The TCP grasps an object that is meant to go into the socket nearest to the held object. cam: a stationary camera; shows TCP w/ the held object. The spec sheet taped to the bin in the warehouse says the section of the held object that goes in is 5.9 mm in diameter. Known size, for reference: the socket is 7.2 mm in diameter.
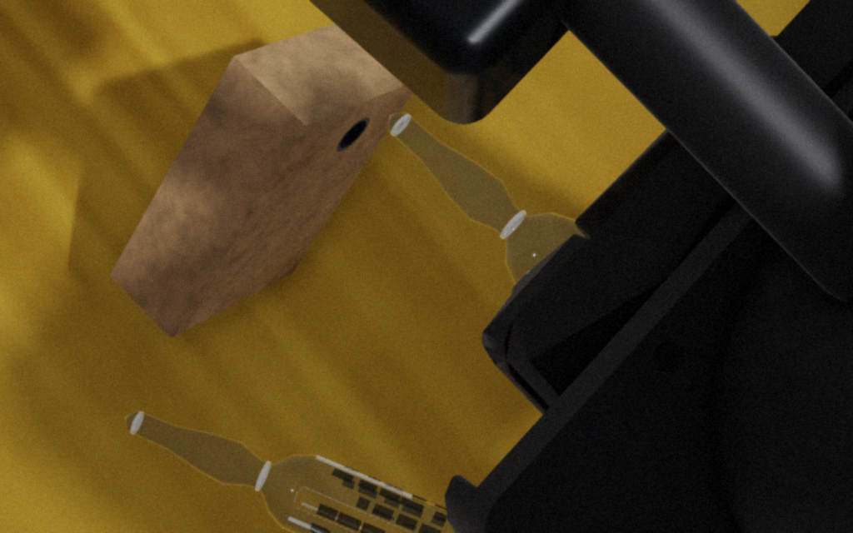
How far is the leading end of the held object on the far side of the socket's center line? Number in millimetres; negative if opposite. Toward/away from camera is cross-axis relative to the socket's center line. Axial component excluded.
-5.6
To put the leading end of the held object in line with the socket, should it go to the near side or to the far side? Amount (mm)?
5.6 mm to the far side
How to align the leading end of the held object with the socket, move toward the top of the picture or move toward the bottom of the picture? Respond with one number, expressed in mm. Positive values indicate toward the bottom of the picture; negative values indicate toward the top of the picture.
7.6
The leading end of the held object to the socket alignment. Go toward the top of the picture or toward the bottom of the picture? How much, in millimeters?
7.6 mm down
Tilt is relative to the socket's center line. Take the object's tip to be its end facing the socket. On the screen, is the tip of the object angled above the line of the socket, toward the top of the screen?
No
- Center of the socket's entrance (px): (353, 134)
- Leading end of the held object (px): (389, 114)
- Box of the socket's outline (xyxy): [340, 120, 366, 148]
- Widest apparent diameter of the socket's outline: 37 px
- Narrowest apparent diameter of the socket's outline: 10 px
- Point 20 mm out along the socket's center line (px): (425, 203)
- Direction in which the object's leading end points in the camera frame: [-0.73, -0.66, 0.19]
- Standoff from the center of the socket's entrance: 4.2 mm
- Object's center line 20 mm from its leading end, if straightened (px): (463, 185)
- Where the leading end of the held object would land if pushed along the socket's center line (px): (374, 100)
